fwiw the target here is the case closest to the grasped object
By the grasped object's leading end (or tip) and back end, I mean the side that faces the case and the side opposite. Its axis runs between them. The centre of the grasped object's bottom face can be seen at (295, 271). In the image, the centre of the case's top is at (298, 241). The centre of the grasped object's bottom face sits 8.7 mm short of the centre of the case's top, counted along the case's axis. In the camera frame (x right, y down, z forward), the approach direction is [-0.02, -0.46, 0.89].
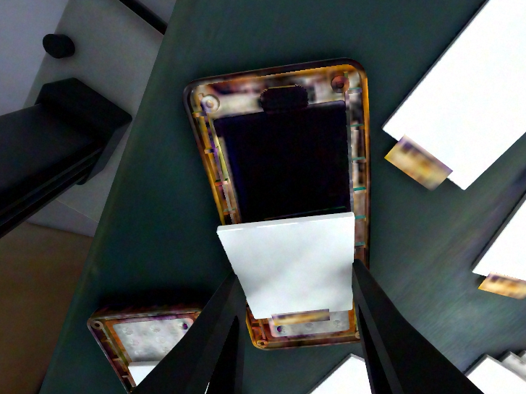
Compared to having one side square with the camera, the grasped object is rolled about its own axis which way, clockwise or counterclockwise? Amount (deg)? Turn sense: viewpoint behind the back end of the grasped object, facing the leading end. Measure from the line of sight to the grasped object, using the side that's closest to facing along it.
Counterclockwise, 5 degrees
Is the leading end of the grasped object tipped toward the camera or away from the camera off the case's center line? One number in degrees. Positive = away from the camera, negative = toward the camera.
-15
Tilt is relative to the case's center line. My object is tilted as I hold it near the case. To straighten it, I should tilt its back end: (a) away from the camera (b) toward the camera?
b
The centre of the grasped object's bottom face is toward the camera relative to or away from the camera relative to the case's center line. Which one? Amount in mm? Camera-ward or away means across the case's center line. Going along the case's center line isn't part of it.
Away, 7.2 mm
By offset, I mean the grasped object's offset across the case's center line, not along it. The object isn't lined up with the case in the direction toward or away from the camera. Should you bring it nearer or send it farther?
Nearer
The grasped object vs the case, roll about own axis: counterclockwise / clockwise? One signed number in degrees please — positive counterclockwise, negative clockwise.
-1
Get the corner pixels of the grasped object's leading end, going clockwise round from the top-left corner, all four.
(217, 225), (353, 210), (351, 304), (255, 314)
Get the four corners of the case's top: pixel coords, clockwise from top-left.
(174, 79), (369, 54), (374, 341), (254, 353)
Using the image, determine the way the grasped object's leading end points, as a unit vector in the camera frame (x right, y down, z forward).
[-0.05, -0.67, 0.74]
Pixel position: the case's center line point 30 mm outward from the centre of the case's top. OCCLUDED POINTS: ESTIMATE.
(299, 303)
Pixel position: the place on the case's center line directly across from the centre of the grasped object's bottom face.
(298, 256)
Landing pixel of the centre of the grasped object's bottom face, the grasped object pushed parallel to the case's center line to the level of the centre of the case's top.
(295, 256)
